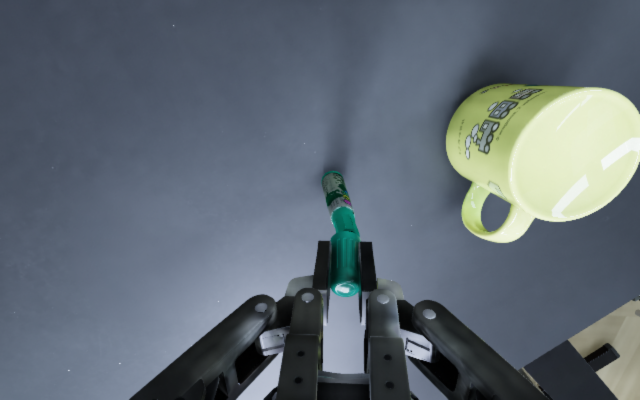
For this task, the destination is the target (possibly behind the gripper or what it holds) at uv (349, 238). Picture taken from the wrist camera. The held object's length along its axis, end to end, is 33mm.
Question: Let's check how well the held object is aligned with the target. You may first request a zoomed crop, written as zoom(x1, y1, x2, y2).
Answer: zoom(300, 210, 400, 310)
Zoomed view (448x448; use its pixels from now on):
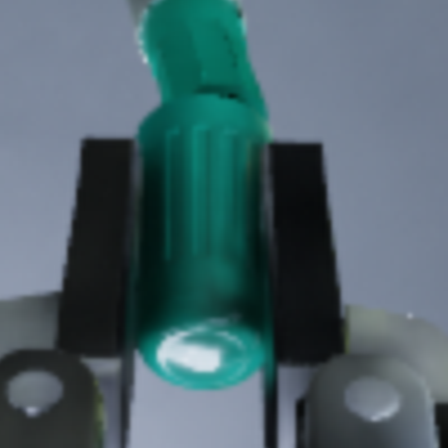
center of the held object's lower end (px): (204, 143)
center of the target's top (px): (219, 127)
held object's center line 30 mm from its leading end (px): (204, 335)
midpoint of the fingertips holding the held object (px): (205, 207)
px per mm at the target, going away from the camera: 7.0
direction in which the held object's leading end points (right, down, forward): [0.06, -0.59, 0.80]
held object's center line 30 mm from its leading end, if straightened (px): (238, 274)
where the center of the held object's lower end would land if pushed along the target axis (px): (199, 125)

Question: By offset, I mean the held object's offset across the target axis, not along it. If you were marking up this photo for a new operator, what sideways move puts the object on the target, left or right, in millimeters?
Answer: Right, 2 mm

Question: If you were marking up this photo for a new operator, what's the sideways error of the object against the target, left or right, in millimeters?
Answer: Left, 2 mm

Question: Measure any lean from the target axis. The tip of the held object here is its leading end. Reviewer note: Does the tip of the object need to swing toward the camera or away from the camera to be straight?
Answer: The tip needs to swing 14.4° away from the camera.

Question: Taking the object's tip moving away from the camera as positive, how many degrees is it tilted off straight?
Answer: -14.4°

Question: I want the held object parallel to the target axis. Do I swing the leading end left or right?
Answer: left

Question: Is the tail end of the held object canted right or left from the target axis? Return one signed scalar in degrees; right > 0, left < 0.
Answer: -10.1
